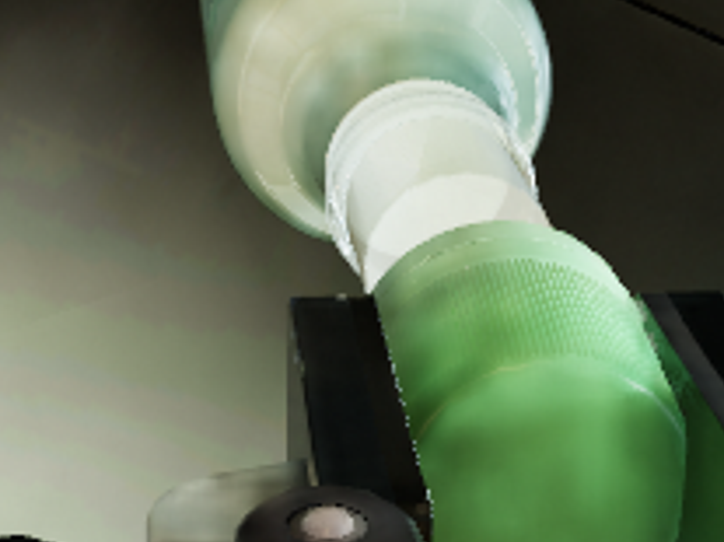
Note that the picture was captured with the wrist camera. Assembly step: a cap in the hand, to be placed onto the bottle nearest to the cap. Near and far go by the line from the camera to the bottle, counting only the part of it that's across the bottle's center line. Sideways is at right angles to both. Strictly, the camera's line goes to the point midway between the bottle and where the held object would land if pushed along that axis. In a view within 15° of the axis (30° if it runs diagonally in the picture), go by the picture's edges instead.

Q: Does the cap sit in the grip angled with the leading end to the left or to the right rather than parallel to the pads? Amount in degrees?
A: 0 deg
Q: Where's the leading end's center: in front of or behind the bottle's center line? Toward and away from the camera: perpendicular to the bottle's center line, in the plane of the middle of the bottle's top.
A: In front
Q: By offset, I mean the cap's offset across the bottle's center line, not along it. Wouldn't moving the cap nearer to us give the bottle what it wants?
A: No
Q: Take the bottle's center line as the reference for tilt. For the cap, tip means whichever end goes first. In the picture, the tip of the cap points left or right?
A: right
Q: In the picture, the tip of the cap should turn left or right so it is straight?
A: left
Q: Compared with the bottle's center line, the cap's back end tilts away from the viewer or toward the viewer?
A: Away
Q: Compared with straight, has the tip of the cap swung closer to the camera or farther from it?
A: closer
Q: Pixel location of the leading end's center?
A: (492, 344)
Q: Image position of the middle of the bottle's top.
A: (461, 266)
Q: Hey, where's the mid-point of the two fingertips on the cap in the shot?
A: (501, 398)
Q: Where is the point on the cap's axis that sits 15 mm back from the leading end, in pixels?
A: (523, 441)
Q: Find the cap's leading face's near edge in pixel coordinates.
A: (442, 229)
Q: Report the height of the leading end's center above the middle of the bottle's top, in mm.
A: 33.3
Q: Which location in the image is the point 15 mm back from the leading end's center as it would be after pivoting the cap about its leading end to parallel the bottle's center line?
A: (524, 420)
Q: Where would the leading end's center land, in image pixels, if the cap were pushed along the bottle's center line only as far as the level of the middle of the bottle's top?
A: (437, 214)
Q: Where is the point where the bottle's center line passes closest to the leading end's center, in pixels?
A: (520, 405)
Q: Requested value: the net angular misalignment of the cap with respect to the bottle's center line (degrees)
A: 7
